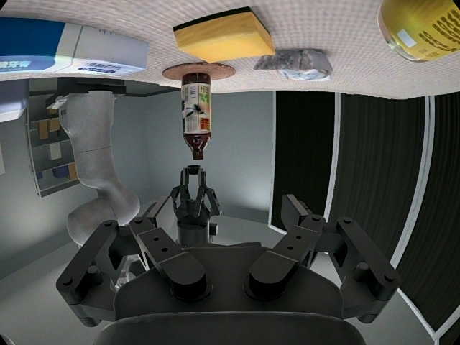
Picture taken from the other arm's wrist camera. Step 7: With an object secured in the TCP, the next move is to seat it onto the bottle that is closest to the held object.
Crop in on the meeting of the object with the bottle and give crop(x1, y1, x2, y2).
crop(140, 120, 240, 220)
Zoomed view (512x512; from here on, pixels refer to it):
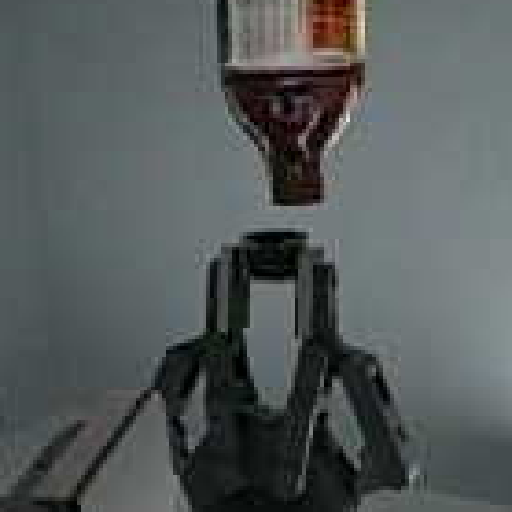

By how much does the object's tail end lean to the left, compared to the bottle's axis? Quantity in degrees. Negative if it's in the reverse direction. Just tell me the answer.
1.0

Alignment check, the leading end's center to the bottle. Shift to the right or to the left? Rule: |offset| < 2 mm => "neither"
Right

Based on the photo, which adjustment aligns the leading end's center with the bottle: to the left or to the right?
Right
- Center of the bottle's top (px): [297, 201]
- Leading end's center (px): [273, 236]
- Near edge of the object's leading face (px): [273, 244]
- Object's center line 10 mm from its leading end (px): [274, 258]
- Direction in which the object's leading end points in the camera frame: [0.00, -0.97, -0.25]
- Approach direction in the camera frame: [-0.01, -0.96, -0.27]
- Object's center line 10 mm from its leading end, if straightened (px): [274, 258]
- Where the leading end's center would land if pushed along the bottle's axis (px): [271, 204]
